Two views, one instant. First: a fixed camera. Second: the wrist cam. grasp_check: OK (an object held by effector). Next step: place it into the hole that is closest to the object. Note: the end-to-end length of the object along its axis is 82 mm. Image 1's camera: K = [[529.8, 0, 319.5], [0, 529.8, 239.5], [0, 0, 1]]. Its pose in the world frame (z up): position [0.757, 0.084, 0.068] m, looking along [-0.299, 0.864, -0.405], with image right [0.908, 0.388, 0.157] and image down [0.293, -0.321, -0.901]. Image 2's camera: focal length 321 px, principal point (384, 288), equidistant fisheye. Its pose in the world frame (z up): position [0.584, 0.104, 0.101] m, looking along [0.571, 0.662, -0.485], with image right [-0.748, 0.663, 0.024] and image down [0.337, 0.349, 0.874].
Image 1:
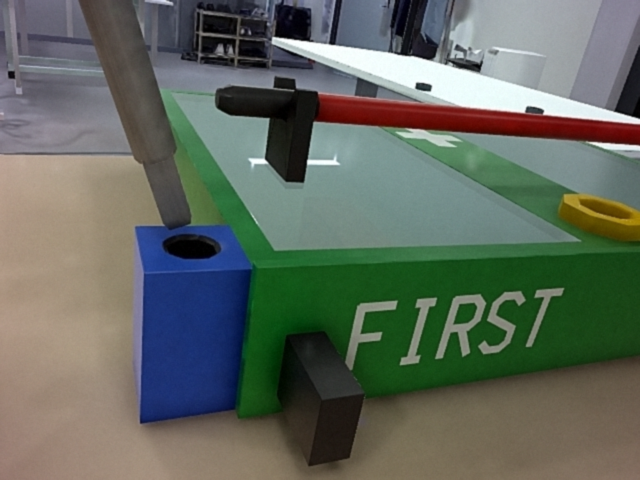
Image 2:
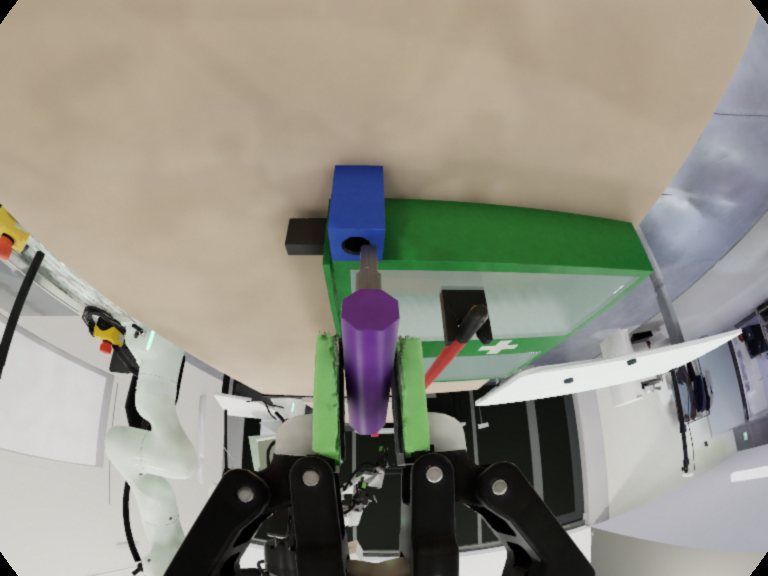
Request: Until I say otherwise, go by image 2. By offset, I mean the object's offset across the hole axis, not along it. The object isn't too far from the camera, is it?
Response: No, it isn't.
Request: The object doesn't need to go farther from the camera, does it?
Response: Yes, it does.
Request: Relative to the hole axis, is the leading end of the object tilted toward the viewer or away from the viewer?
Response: away
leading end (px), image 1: (178, 223)
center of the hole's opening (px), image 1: (192, 246)
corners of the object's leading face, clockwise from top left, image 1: (164, 221), (188, 214), (193, 224), (168, 232)
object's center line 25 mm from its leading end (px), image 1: (151, 139)
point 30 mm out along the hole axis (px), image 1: (199, 140)
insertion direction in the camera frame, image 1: [-0.16, 0.90, 0.40]
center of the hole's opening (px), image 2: (356, 246)
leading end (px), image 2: (368, 249)
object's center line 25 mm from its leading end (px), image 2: (368, 282)
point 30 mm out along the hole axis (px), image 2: (355, 297)
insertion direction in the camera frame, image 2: [-0.02, -0.87, 0.48]
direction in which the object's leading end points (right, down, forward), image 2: [-0.03, -0.67, 0.74]
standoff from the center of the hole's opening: 4.2 mm
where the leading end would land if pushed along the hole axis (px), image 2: (368, 242)
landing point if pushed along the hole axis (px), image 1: (178, 236)
